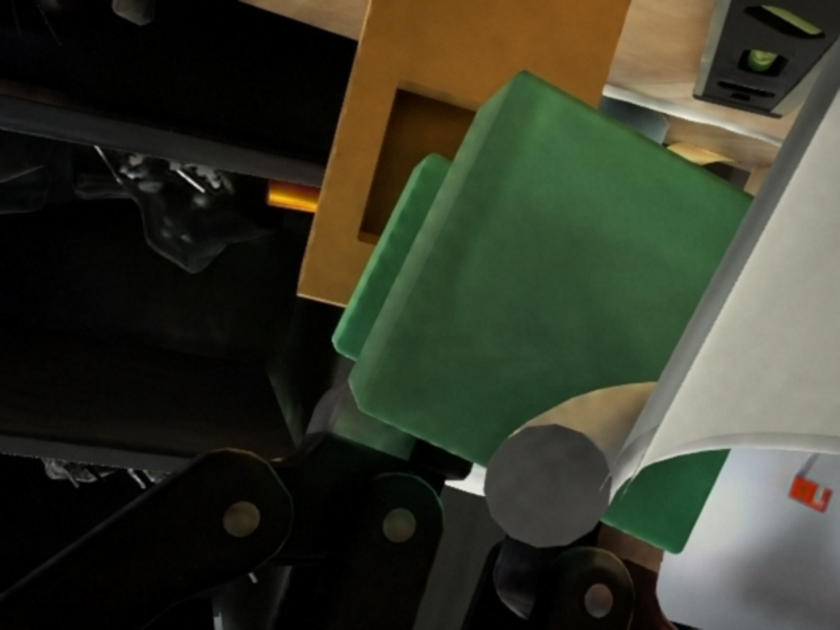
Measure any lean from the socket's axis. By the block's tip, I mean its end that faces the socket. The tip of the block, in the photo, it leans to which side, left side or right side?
left

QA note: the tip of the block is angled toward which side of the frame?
Left

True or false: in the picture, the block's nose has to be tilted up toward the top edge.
True

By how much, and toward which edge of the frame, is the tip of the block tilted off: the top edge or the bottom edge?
9° toward the bottom edge

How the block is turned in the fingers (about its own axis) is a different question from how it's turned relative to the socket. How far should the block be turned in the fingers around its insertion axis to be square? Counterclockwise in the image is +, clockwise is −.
2°

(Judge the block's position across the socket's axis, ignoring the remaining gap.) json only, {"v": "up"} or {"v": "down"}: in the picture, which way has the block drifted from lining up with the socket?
{"v": "down"}

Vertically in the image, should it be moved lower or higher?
Higher

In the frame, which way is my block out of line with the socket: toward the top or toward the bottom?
bottom

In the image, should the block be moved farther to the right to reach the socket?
Yes

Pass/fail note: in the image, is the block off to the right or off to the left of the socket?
Off to the left

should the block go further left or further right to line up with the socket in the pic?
further right

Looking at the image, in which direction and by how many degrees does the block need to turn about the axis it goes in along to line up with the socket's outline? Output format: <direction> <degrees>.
counterclockwise 12

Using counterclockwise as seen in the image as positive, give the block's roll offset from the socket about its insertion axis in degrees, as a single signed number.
-12
